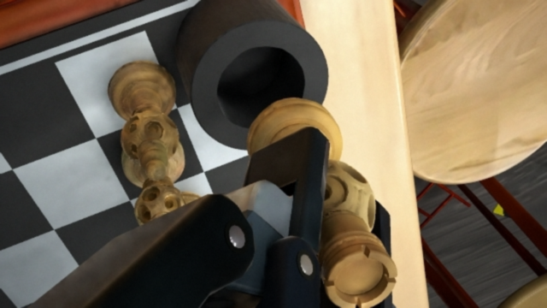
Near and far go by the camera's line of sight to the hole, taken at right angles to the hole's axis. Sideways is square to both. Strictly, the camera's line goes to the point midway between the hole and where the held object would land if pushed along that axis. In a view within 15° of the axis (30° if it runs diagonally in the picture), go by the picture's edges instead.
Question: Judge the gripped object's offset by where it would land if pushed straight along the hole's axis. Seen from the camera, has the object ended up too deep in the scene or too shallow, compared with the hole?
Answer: Too deep
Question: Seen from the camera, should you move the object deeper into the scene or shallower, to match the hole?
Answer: Shallower
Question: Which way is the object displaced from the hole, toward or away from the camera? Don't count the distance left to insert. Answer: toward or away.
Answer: away
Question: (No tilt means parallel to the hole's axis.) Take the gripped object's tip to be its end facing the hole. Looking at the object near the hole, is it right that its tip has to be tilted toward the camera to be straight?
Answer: Yes
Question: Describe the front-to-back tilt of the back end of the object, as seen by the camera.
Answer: Leaning toward the camera
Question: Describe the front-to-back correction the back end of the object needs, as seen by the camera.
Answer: Leaning away from the camera
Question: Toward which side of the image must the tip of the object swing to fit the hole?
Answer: Left
